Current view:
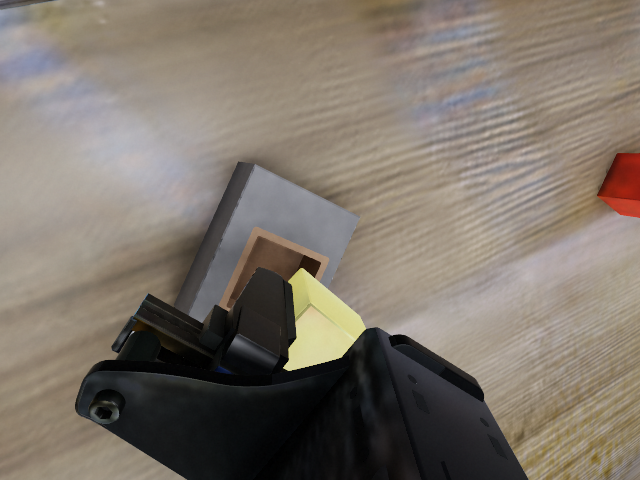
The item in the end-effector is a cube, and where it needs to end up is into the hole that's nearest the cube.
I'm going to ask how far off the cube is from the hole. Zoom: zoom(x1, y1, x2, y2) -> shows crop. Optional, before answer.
zoom(200, 190, 430, 420)
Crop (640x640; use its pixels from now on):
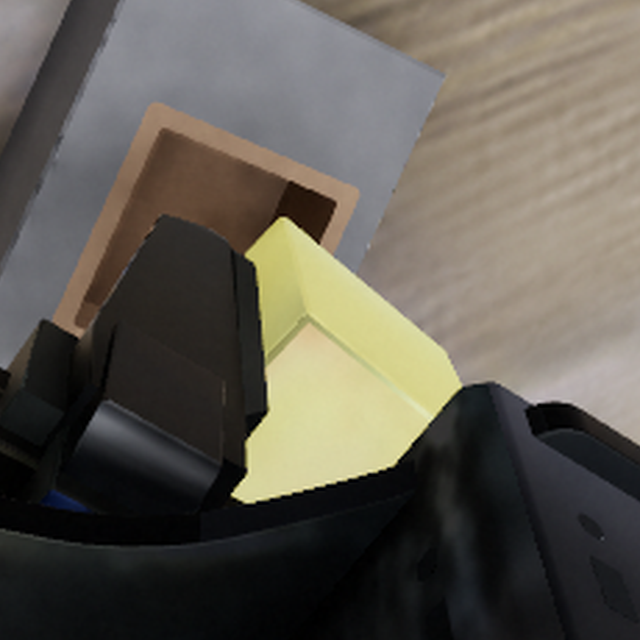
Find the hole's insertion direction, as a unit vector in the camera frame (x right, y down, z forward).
[-0.41, -0.19, 0.89]
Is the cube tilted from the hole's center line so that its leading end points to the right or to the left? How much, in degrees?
right, 17 degrees
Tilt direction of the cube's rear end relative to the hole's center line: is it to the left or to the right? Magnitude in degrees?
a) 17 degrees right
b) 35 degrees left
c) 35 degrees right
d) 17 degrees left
d
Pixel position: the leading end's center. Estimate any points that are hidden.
(289, 365)
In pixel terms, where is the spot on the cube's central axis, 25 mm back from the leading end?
(309, 465)
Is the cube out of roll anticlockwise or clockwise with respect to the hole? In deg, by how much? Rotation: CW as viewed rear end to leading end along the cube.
clockwise, 15 degrees
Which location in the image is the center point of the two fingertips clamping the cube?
(299, 387)
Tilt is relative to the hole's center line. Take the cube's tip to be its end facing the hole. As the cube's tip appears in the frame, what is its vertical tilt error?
Tip tilted up
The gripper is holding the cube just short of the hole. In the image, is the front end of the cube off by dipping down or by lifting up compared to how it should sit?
up
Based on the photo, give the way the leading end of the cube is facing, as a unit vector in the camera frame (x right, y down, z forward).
[-0.12, -0.26, 0.96]
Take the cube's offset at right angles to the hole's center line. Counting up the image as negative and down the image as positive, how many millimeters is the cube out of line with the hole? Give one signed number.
+6.1 mm
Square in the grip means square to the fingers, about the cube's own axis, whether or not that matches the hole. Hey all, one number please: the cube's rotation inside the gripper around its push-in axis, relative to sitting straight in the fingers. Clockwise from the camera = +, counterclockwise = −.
8°
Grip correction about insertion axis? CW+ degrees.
-8°
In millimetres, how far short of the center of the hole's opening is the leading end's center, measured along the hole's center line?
27.4 mm
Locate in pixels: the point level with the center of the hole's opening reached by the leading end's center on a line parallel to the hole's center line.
(217, 300)
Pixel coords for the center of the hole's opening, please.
(210, 261)
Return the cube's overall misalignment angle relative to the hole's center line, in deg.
18 degrees
